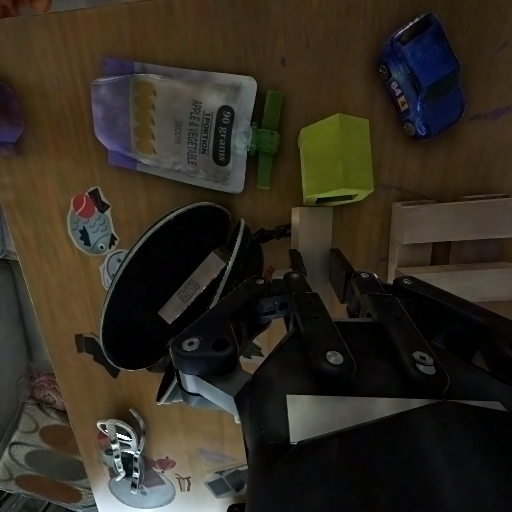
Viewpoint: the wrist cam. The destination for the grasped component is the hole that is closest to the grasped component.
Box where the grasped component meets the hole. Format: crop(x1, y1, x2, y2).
crop(240, 180, 390, 330)
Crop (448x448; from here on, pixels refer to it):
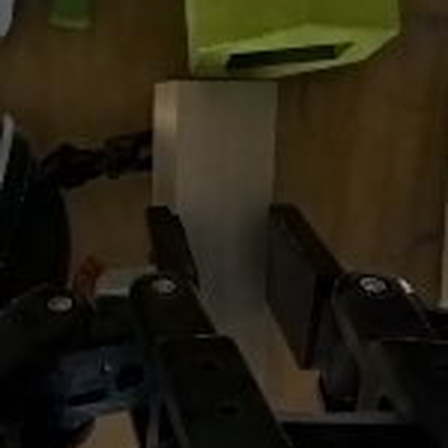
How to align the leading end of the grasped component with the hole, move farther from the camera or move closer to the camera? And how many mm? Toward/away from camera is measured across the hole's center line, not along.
Unclear from this view: somewhere between 6 mm closer and 6 mm farther. A closer look or another angle would help.
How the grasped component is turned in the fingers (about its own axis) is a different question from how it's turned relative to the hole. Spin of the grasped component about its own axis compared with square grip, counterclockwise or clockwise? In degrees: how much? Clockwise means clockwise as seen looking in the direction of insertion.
clockwise, 15 deg
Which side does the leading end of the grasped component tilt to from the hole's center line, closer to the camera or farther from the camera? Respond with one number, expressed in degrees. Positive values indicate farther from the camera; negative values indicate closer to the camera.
-9
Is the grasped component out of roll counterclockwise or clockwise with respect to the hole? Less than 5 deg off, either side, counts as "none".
clockwise
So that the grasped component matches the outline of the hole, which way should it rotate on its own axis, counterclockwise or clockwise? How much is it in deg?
counterclockwise, 20 deg
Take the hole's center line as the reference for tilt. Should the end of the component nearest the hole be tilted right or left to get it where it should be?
left
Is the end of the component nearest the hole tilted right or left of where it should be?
right
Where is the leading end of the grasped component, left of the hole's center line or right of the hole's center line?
left
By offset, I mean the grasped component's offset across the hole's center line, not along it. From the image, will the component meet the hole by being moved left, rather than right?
No
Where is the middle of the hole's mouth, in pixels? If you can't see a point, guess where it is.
(285, 56)
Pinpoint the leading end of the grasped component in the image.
(214, 81)
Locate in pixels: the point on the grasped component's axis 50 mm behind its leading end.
(207, 292)
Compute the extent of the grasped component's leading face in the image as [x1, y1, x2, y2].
[154, 80, 278, 83]
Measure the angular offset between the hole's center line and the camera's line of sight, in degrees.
77 deg
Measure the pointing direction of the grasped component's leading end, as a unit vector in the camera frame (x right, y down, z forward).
[0.00, -0.99, -0.16]
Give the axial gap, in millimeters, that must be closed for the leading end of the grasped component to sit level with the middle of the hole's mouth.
3 mm
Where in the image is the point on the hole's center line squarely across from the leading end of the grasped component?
(286, 68)
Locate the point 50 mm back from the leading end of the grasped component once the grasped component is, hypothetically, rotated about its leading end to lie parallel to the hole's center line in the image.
(229, 298)
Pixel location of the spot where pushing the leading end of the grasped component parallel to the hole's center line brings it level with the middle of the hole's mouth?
(213, 70)
